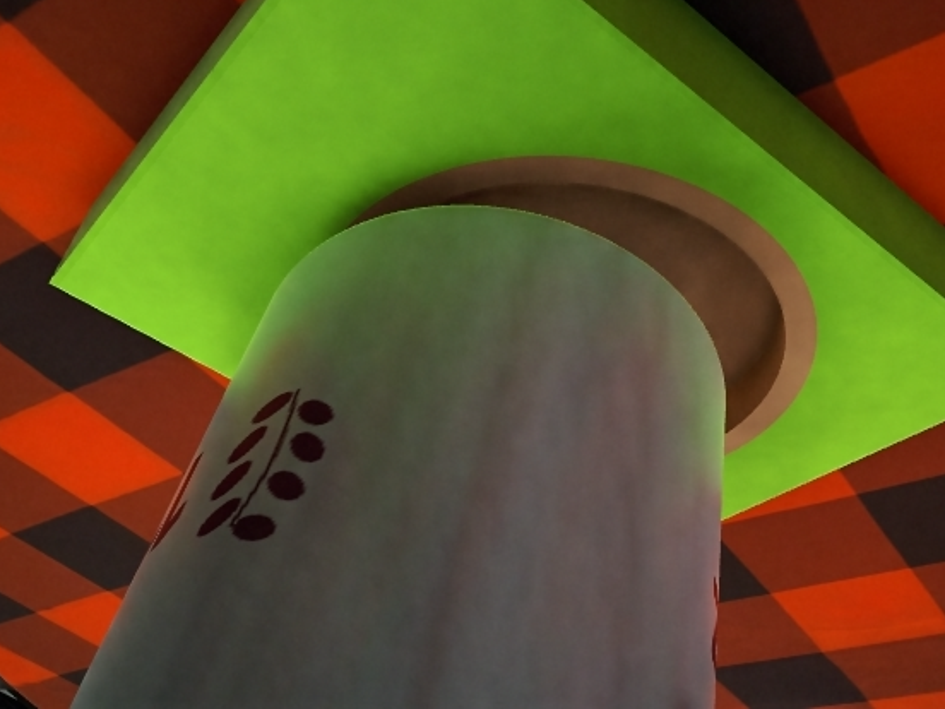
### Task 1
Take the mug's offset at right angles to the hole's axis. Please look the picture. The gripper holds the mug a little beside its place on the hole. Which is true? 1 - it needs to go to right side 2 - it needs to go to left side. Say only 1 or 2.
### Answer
1
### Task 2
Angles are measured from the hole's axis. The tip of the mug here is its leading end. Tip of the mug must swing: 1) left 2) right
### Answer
1
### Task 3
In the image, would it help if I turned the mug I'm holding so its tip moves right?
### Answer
No
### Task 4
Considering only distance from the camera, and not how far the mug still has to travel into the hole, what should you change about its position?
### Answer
Move it farther from the camera
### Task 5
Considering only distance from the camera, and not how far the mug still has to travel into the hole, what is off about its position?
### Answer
It is too close to the camera
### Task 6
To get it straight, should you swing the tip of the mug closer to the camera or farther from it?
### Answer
closer
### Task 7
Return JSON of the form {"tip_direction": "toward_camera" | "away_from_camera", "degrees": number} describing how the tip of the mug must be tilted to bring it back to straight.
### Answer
{"tip_direction": "toward_camera", "degrees": 5}
